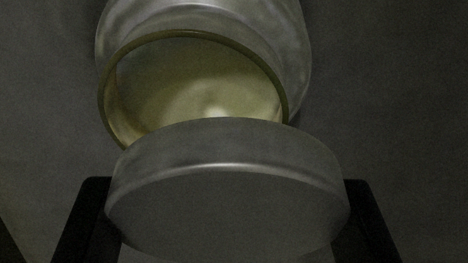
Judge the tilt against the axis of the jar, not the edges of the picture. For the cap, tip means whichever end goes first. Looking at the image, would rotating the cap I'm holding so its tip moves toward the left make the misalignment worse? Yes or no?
Yes
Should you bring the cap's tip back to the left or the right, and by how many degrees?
The right, 5°
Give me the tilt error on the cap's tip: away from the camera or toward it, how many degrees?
Toward the camera, 9°
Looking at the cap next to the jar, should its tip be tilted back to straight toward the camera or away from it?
Its tip should be tilted back away from the camera.
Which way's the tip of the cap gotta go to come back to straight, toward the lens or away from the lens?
Away
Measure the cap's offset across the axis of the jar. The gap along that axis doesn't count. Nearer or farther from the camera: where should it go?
nearer
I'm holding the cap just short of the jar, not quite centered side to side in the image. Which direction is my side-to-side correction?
Leftward.
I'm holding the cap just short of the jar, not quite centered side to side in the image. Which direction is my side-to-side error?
Rightward.
